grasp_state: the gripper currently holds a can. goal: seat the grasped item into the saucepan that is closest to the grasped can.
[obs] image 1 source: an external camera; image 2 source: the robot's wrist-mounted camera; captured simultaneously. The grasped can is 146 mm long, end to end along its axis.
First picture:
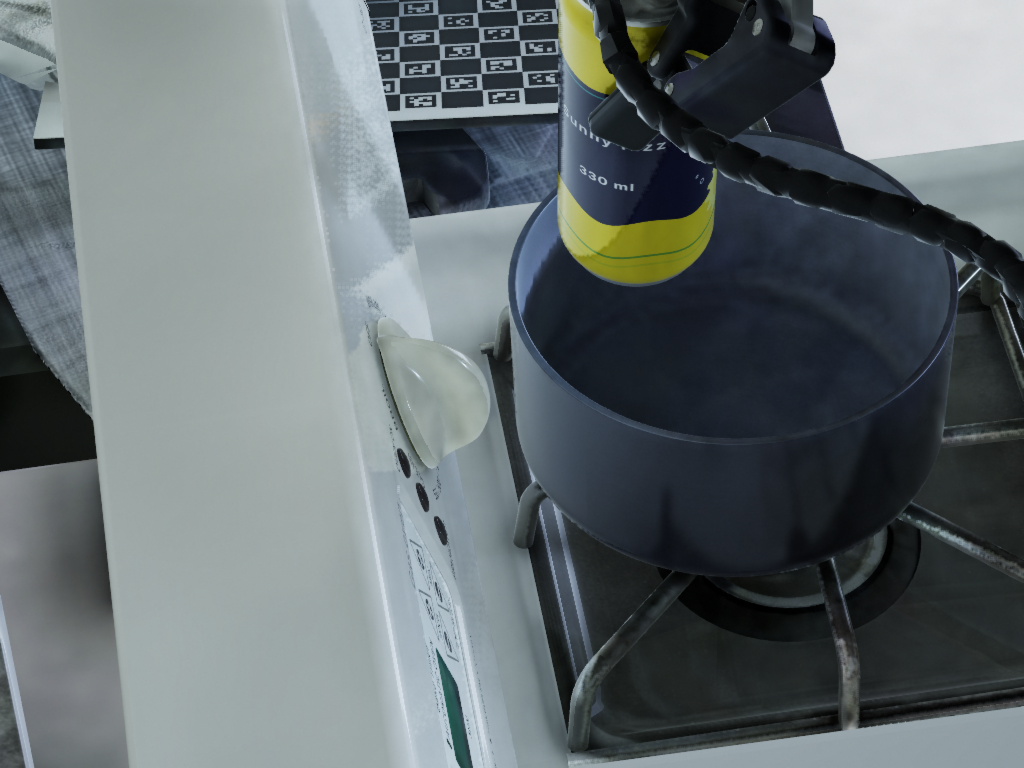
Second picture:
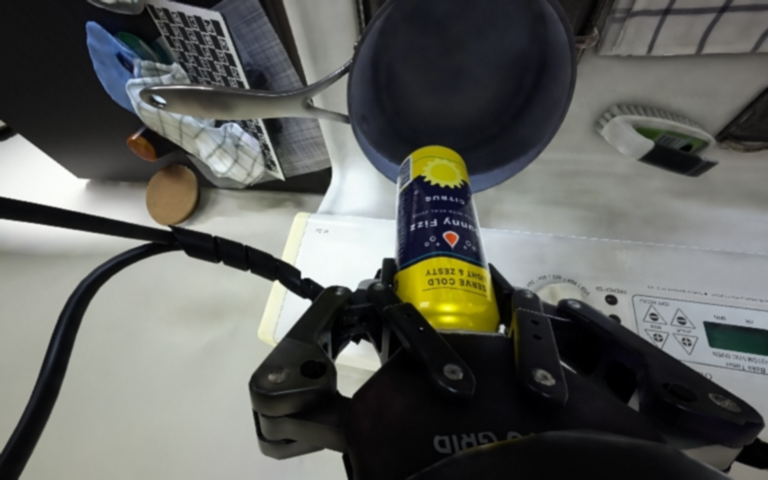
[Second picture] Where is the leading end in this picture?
(430, 170)
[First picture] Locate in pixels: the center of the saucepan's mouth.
(732, 279)
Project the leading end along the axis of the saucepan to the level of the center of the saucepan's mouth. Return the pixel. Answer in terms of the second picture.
(432, 156)
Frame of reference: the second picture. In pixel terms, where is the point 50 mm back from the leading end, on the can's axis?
(434, 212)
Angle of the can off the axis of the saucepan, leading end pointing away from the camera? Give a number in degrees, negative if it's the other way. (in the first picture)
8
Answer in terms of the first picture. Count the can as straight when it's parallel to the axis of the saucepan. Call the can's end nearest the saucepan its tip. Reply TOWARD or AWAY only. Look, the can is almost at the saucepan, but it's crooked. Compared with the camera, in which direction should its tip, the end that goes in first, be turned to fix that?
TOWARD
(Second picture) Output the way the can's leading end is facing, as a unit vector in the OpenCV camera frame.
[0.06, -0.80, 0.60]
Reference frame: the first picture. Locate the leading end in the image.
(635, 234)
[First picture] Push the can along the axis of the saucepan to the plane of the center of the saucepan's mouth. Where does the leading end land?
(635, 274)
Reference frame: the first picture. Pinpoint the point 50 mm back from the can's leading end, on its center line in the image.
(637, 147)
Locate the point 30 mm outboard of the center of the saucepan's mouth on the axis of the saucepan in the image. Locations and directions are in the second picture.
(445, 139)
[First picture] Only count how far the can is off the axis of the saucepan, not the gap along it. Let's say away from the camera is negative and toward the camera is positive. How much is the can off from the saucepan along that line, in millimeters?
-2 mm
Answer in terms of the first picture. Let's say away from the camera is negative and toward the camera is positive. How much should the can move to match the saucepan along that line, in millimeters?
+2 mm
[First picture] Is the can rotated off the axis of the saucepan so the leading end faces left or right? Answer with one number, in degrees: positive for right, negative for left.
-1
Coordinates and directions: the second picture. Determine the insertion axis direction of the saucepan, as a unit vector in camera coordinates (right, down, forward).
[0.20, -0.79, 0.58]
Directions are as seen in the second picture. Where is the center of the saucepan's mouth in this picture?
(447, 118)
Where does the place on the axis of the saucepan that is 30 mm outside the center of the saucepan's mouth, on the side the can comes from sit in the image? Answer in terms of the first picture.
(734, 221)
